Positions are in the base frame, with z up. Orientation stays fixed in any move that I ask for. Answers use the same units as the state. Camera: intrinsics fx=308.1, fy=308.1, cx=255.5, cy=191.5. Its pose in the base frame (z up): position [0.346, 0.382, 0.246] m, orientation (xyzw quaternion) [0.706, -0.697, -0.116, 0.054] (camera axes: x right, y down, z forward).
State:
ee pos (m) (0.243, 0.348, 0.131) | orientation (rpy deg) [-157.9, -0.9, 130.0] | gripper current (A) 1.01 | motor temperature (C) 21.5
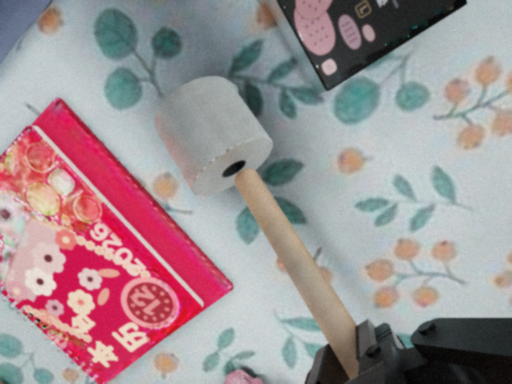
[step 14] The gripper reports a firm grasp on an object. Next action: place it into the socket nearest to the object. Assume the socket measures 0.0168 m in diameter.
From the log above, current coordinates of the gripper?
(0.243, 0.348, 0.131)

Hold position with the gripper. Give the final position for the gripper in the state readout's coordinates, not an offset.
(0.243, 0.348, 0.131)
